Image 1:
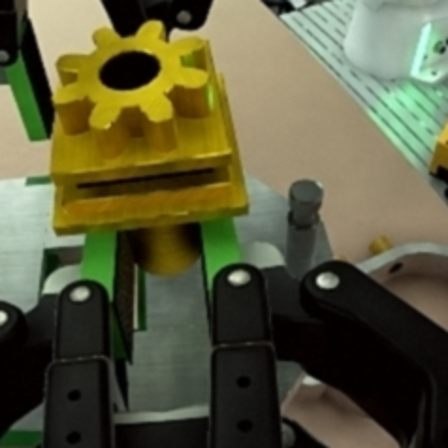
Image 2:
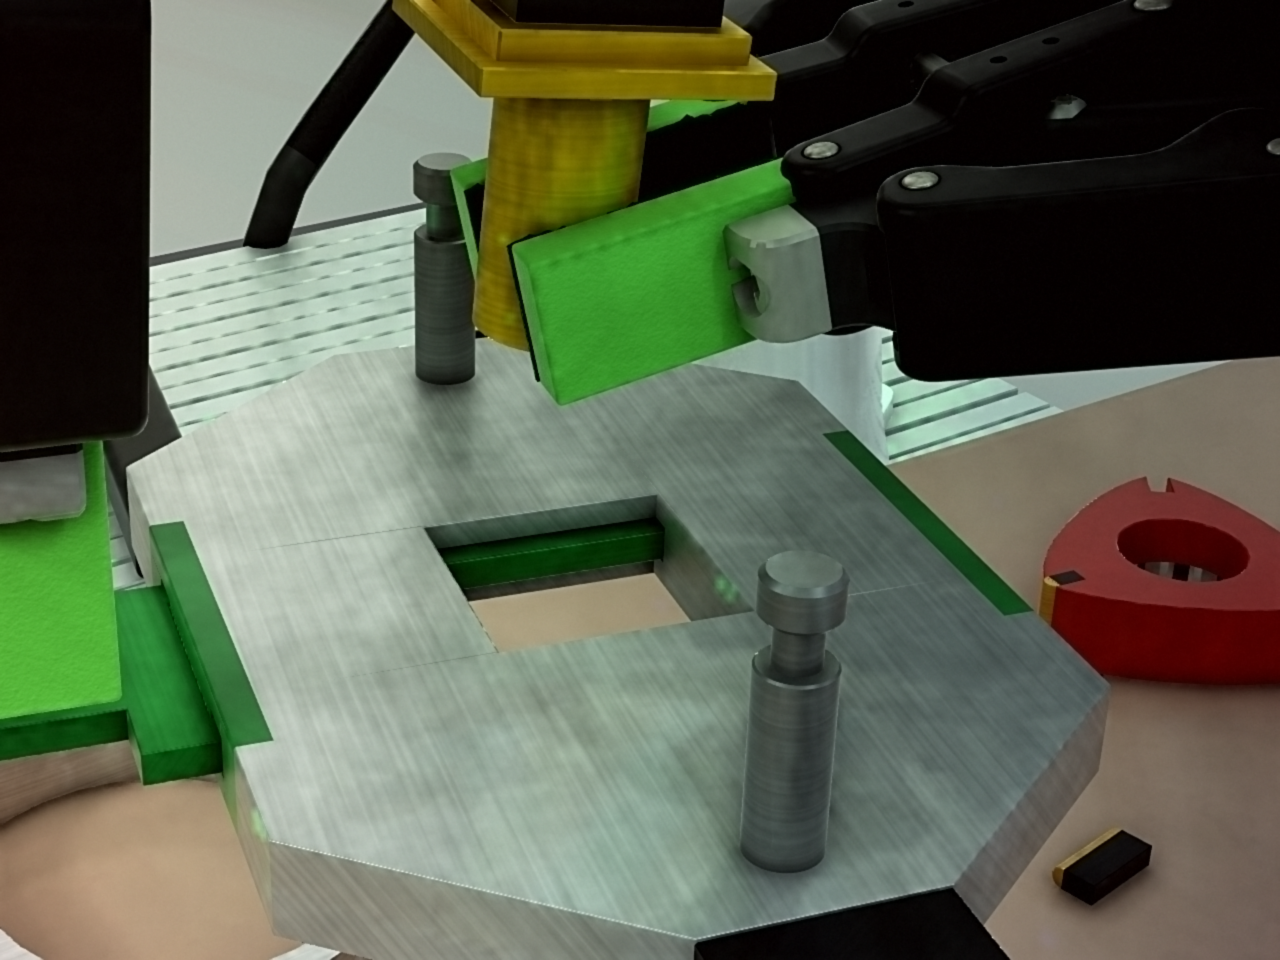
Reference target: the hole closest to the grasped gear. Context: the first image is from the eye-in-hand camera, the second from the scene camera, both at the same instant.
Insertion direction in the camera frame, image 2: [-0.04, 0.89, 0.45]
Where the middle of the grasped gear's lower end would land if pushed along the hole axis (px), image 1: (174, 288)
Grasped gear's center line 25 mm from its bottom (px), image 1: (155, 193)

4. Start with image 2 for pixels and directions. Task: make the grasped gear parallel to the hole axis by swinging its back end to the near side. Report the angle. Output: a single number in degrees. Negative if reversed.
1
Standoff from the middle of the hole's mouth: 25.1 mm
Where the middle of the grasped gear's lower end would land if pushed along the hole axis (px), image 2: (543, 478)
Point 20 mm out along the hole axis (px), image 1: (78, 253)
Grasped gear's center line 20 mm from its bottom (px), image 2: (561, 197)
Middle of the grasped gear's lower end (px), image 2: (546, 326)
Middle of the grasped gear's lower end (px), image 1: (166, 243)
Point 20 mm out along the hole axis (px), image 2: (587, 440)
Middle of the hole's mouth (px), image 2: (583, 567)
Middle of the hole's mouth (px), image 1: (91, 287)
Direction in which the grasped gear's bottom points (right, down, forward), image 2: [-0.12, 0.90, 0.43]

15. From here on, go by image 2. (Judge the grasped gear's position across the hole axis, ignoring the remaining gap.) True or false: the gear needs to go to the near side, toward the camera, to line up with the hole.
True

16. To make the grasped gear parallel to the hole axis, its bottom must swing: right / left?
Right
